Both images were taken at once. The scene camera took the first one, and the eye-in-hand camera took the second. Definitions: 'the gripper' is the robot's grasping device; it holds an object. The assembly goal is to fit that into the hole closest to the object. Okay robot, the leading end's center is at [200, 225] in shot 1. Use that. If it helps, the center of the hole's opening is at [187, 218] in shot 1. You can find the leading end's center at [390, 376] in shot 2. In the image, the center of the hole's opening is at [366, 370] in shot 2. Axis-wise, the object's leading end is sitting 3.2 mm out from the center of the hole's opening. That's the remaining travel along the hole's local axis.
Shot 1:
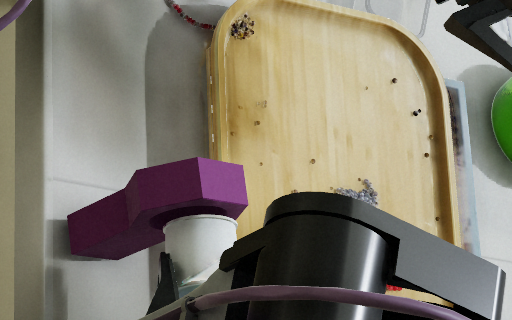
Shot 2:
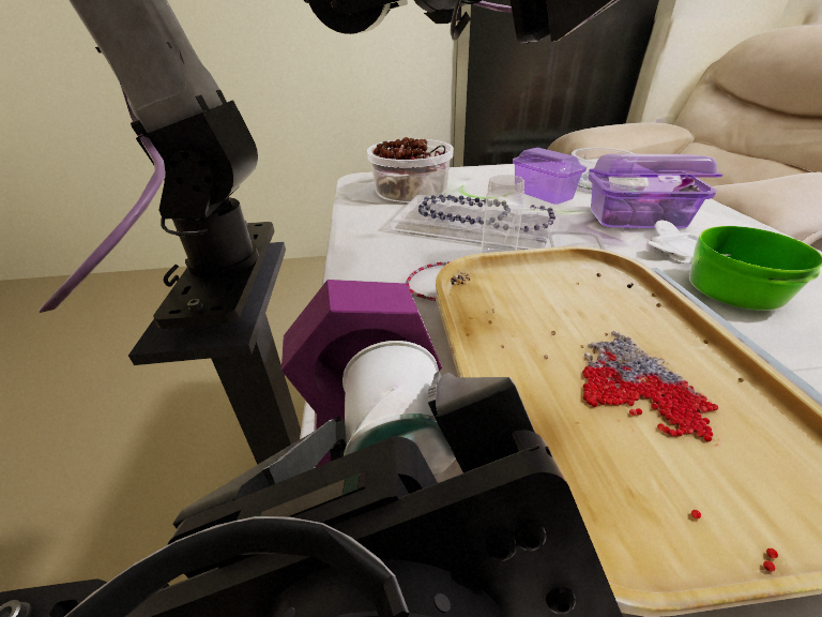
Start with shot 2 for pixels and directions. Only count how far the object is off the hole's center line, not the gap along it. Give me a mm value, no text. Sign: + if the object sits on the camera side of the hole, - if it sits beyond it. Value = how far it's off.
-6

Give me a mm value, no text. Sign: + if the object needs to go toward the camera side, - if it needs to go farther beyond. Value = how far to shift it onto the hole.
6

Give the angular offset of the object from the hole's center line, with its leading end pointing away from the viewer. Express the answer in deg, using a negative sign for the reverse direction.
-0.7
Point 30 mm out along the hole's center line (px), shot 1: [193, 262]
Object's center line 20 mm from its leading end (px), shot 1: [201, 255]
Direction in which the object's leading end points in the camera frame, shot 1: [-0.06, -0.94, 0.33]
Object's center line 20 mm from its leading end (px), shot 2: [395, 407]
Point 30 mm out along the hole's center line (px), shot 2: [375, 416]
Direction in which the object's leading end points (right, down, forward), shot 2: [-0.15, -0.58, 0.80]
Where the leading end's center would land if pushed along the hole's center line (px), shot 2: [389, 372]
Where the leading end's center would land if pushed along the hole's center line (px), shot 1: [199, 221]

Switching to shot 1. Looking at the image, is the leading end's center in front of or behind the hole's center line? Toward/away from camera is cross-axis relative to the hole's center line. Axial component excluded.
Behind

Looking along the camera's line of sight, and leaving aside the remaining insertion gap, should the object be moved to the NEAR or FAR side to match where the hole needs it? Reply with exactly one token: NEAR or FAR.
NEAR
